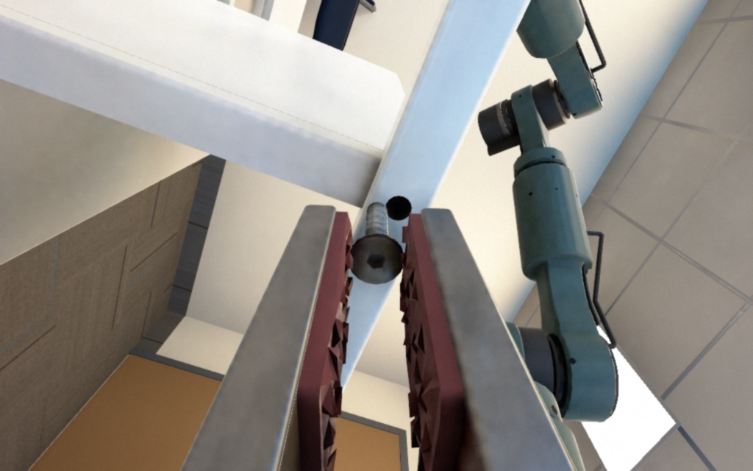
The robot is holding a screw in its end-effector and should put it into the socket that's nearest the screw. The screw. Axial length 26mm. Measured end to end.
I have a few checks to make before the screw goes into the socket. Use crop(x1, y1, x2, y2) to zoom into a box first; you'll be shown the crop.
crop(320, 170, 430, 280)
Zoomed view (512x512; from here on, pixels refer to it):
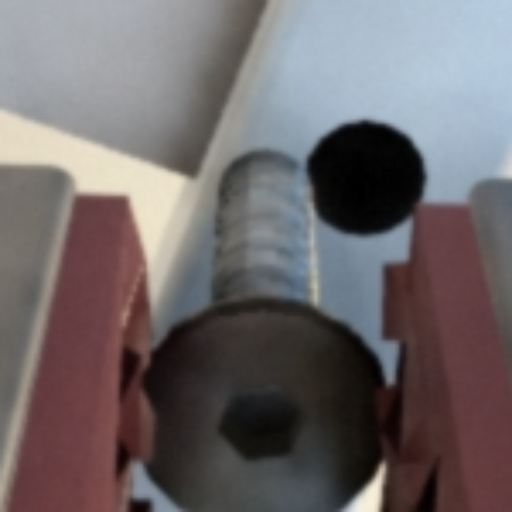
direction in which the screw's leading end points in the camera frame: [0.01, -0.41, 0.91]
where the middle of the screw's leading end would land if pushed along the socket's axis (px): (265, 175)
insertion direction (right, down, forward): [0.02, -0.41, 0.91]
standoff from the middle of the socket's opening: 2 mm
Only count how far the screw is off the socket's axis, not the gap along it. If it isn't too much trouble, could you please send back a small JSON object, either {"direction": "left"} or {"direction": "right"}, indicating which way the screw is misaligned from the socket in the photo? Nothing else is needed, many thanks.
{"direction": "left"}
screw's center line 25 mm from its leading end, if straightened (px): (250, 417)
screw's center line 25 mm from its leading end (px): (261, 414)
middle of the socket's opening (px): (364, 179)
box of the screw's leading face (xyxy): [219, 145, 311, 232]
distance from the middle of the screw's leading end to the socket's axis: 5 mm
